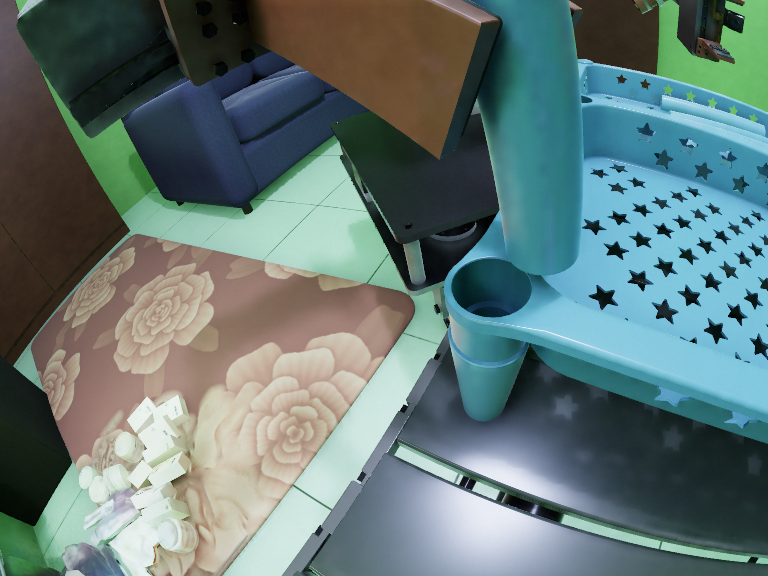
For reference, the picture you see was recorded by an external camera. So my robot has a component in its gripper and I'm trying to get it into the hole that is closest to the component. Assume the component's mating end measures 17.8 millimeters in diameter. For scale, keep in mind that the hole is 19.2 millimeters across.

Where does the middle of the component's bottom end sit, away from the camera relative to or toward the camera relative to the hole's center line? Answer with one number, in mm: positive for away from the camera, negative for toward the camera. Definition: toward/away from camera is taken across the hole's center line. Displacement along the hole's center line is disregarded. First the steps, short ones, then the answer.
Bottom at (542, 252), hole at (491, 284)
Gap along the axis ≈ 6.2 mm
Pushed straight in, it lands at (540, 271)
Its miss has a component of 18.2 px away from the camera
Scale that way ≈ 2.95 px/mm
Offset = 18.2 / 2.95 = 6.2 mm
So: 6.2
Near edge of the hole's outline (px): (486, 316)
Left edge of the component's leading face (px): (506, 252)
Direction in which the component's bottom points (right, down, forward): [0.31, 0.69, 0.65]
